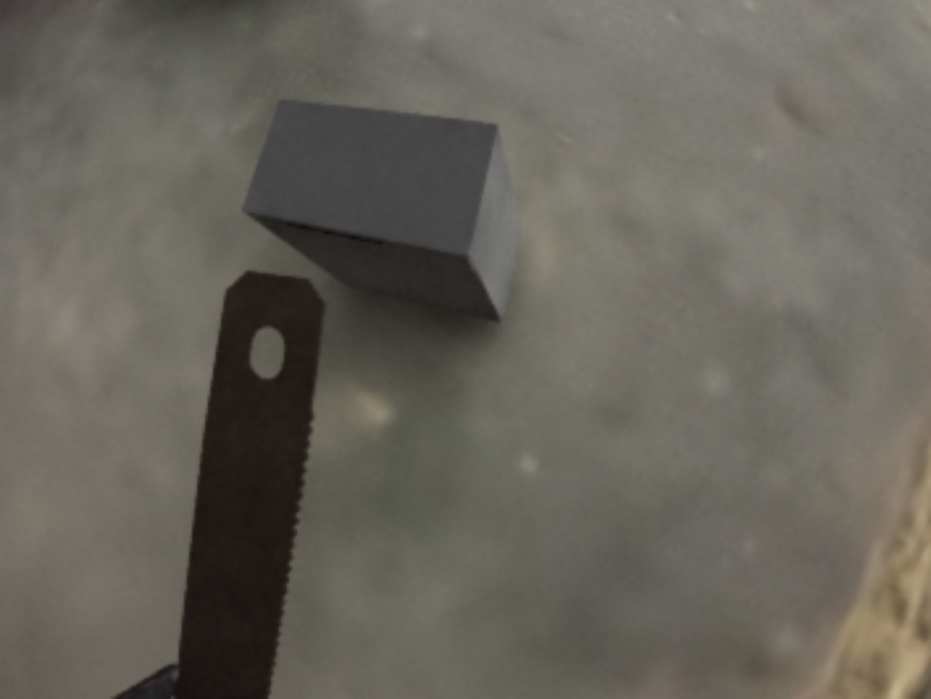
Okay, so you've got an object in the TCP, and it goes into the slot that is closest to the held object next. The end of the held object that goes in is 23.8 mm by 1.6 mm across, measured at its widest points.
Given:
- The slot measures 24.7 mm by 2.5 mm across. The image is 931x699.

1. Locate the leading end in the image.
[277, 274]

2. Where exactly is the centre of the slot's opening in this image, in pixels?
[331, 233]

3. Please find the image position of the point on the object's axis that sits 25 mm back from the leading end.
[262, 389]

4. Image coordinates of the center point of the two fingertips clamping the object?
[224, 686]

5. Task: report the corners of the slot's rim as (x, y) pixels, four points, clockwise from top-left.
[282, 222], [380, 241], [383, 245], [287, 225]

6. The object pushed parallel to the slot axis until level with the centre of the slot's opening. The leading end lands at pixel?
[296, 214]

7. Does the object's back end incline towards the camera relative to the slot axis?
no

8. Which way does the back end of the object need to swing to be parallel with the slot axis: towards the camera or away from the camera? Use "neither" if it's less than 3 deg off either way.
towards

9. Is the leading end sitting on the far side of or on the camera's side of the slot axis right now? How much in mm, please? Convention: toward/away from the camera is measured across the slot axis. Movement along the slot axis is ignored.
Unclear from this view: probably between 11 mm to the camera's side and 1 mm to the far side. I'd look again from closer, or from another side.

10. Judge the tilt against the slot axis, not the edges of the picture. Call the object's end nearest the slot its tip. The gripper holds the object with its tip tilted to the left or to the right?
The tip is tilted to the left.

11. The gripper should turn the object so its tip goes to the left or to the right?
So the tip goes to the right.

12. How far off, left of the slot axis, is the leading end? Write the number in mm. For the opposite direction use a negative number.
9

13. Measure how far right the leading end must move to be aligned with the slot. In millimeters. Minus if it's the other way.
9
